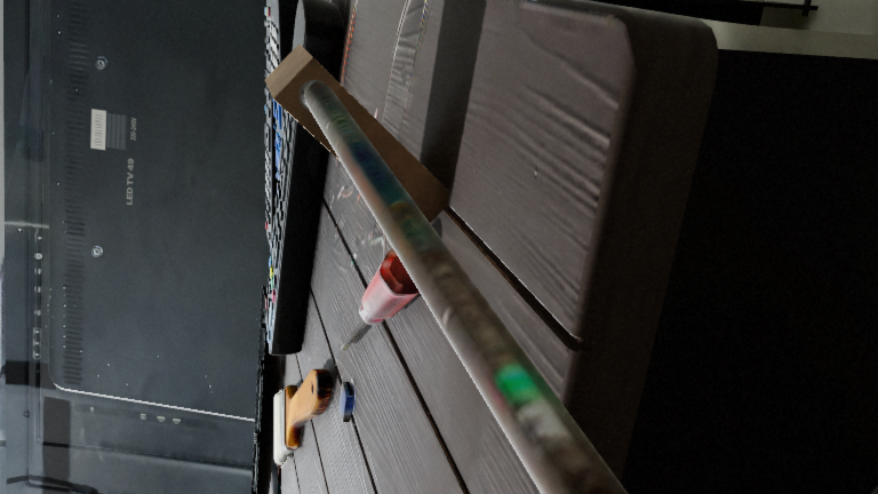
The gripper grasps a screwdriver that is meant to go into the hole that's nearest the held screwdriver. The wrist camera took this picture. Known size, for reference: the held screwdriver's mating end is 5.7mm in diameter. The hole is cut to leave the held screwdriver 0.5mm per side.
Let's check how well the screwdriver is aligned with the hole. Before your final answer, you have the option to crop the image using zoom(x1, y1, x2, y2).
zoom(230, 0, 390, 160)
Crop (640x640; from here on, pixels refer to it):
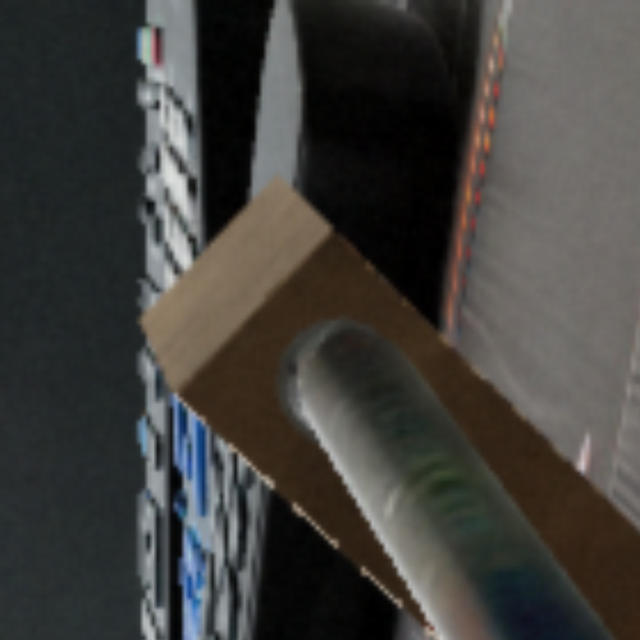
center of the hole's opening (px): [340, 383]
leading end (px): [322, 336]
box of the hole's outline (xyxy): [285, 328, 395, 438]
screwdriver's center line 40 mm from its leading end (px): [490, 590]
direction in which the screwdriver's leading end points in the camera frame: [-0.30, -0.42, 0.86]
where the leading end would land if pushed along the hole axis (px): [257, 251]
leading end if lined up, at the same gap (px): [420, 490]
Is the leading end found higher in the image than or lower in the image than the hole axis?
higher
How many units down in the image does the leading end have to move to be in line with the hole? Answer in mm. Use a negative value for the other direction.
+8.1
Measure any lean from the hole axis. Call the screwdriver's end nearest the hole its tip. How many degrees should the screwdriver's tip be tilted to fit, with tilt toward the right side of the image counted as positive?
3.0°
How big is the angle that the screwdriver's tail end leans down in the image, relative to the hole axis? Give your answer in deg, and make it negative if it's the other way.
+6.6
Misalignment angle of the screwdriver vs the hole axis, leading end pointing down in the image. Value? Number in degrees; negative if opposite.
-6.6
